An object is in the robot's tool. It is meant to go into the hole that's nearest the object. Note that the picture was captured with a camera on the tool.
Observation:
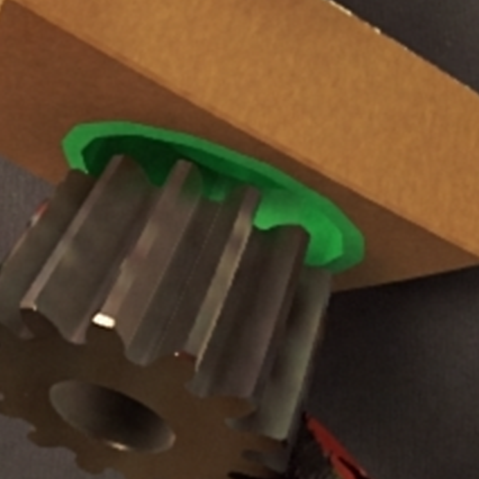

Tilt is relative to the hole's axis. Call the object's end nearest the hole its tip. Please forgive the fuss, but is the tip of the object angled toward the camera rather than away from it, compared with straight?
No
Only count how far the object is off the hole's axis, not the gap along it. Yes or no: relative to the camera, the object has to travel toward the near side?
No
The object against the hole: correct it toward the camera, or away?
away
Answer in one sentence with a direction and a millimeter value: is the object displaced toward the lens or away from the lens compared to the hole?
It is displaced 10.1 mm toward the lens.
